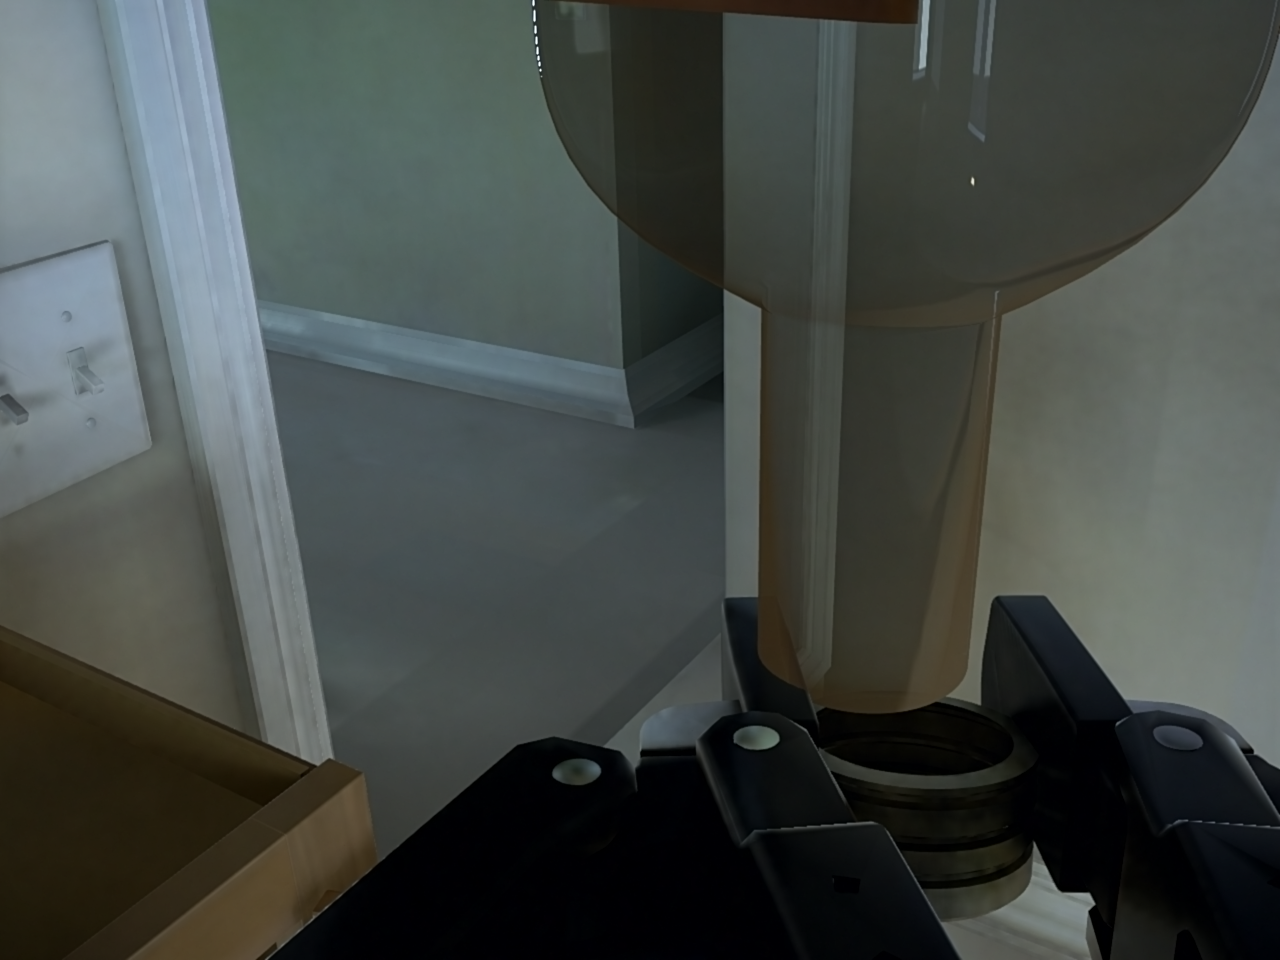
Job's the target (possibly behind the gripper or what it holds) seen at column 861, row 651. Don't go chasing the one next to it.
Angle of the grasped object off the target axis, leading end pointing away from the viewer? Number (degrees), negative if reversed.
15
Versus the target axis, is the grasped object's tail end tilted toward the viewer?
yes
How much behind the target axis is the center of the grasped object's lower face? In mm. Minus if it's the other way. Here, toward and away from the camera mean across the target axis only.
0
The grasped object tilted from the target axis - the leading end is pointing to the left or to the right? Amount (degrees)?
left, 1 deg
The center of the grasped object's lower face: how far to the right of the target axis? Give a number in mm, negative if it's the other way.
6
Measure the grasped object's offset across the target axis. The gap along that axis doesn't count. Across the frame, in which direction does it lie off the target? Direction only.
right
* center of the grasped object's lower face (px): [908, 733]
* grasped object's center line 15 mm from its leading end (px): [903, 846]
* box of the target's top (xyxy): [757, 598, 968, 713]
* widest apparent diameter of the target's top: 212 px
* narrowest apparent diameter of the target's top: 114 px
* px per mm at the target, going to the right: 8.5
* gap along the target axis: 11 mm
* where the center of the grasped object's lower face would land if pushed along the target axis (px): [914, 658]
